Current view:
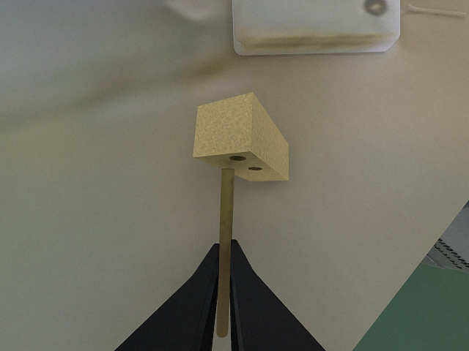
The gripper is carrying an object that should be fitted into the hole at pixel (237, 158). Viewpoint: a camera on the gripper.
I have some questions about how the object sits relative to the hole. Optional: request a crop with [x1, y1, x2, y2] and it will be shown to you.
[180, 140, 280, 240]
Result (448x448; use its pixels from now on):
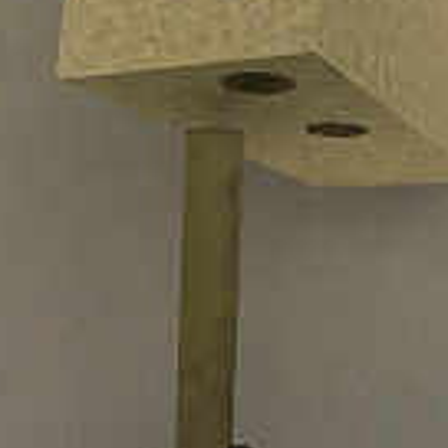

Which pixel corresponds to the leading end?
(215, 130)

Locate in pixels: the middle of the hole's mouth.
(258, 83)

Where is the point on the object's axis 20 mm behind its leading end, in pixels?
(209, 297)

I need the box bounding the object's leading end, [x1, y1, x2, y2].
[184, 127, 245, 134]

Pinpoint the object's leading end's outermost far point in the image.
(215, 127)

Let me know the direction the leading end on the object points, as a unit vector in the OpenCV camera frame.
[0.04, -0.99, -0.14]

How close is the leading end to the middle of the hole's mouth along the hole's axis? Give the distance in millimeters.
3.4 mm

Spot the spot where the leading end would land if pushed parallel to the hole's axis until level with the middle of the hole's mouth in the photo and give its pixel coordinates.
(217, 102)

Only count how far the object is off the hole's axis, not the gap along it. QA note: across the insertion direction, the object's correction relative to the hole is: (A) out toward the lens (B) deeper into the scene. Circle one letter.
A

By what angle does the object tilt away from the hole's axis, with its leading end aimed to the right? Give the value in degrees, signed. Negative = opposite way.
-1.1

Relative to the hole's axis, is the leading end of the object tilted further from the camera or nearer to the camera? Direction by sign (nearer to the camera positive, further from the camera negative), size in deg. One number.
19.1

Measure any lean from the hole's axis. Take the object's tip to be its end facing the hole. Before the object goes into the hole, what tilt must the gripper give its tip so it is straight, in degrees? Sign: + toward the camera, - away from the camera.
-19.1°

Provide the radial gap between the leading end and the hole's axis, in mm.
9.7
